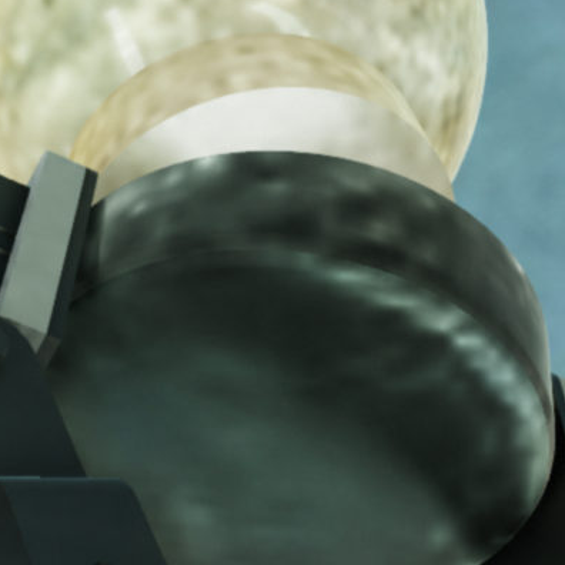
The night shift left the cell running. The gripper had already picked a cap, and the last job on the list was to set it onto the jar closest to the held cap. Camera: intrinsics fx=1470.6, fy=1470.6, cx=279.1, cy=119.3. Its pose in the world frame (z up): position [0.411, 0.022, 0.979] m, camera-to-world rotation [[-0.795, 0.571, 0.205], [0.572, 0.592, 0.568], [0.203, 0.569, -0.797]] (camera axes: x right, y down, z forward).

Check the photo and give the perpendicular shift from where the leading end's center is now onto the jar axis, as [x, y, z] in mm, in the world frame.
[-0.9, -0.3, 0.0]
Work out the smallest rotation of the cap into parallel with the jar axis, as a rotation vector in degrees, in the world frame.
[-8, -15, 0]
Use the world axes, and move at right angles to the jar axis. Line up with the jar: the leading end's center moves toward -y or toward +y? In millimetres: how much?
-y, 0.3 mm
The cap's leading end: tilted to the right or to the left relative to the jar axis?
Right
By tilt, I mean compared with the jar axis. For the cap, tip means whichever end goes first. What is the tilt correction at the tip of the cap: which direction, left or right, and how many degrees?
Left, 17°
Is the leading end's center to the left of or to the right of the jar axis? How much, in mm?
Left, 0.7 mm
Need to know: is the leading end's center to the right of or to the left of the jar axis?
Left
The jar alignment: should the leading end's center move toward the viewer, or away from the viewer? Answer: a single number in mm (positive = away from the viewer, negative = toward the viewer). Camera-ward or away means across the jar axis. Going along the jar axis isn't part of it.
-0.7
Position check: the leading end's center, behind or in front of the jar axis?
Behind
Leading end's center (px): [288, 350]
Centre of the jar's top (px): [264, 253]
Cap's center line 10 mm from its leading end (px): [281, 410]
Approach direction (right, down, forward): [-0.20, -0.57, 0.80]
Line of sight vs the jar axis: 42 degrees
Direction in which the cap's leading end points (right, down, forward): [0.09, -0.60, 0.79]
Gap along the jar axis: 18.0 mm
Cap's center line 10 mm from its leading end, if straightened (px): [305, 407]
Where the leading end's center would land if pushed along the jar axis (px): [260, 258]
